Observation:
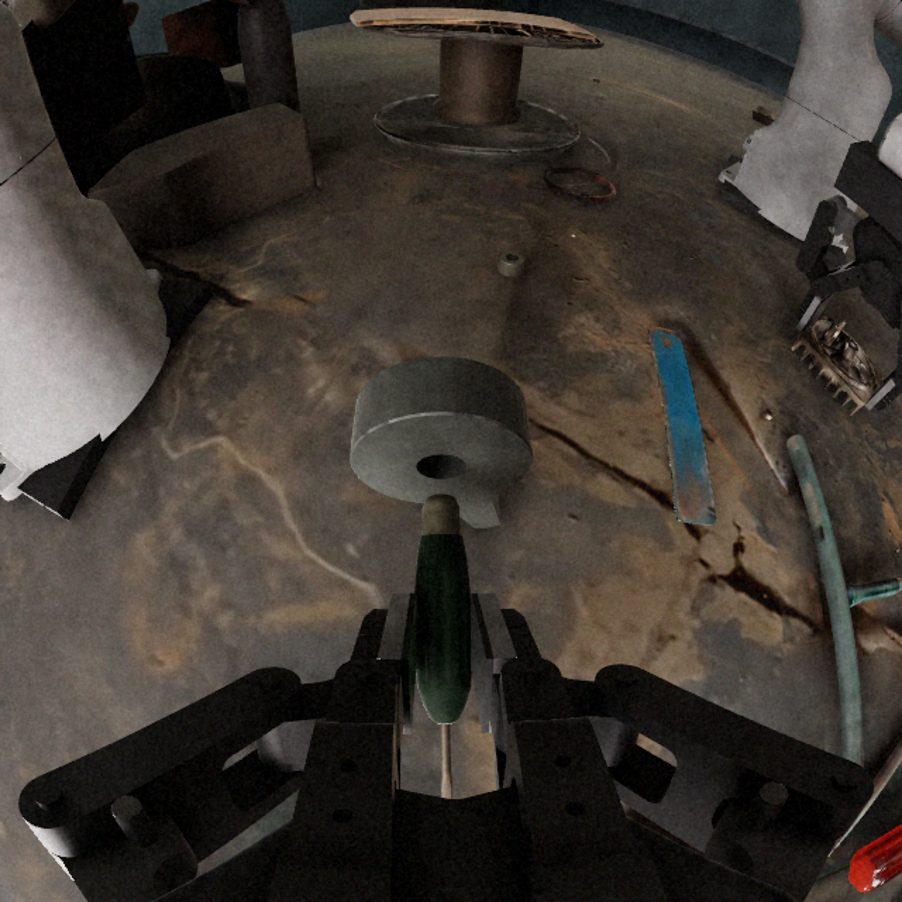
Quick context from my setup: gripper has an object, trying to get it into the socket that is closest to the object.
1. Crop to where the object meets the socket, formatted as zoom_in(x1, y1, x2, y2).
zoom_in(330, 410, 570, 650)
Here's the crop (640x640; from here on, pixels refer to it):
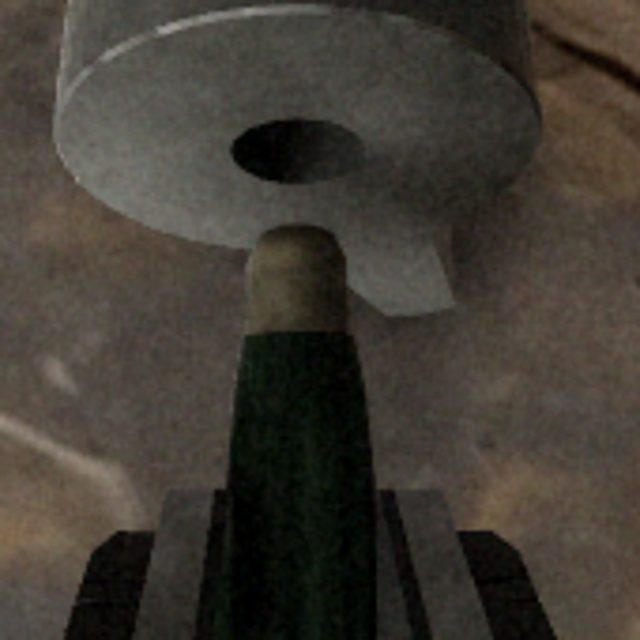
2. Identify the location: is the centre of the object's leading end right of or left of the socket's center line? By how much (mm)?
0 mm
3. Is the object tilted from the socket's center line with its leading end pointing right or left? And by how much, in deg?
0°
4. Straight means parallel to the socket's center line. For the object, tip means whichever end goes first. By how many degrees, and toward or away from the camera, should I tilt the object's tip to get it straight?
15 degrees, away from the camera.
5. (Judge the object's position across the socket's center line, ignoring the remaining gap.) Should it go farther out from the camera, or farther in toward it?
Farther out from the camera, 2 mm.
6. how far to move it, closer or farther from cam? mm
farther, 2 mm
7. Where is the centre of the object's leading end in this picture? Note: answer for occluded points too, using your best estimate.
(296, 225)
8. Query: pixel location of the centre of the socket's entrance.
(298, 152)
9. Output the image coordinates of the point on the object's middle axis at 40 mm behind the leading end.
(303, 585)
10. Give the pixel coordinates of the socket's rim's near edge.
(298, 118)
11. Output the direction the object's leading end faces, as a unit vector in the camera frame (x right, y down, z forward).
[-0.02, -0.96, 0.28]
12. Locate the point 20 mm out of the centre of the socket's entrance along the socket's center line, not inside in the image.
(300, 311)
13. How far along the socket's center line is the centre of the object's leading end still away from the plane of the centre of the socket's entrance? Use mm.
10 mm
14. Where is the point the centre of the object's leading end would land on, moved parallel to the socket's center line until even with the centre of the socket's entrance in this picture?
(296, 145)
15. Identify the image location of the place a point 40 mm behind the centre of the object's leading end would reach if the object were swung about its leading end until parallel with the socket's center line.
(300, 583)
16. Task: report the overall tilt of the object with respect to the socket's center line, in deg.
15°
